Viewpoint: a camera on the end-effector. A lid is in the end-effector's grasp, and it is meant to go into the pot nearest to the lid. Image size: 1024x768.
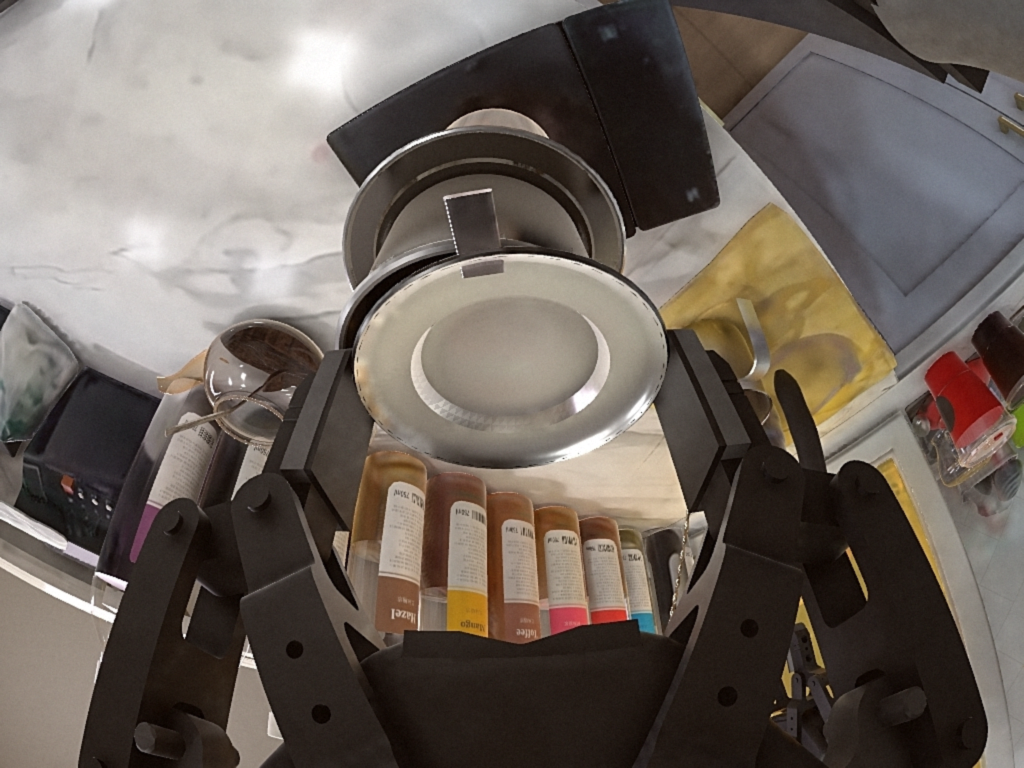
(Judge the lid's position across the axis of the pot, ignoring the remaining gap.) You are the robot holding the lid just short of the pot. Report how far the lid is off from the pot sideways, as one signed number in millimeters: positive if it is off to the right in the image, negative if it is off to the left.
+7 mm
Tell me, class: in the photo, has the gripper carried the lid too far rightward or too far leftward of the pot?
It has carried it too far rightward.
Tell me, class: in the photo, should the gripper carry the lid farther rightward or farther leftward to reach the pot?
It should carry it farther leftward.
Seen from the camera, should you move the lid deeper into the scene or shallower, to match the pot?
Deeper
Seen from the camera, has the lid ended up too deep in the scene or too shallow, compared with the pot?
Too shallow
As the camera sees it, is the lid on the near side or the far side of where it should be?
the near side
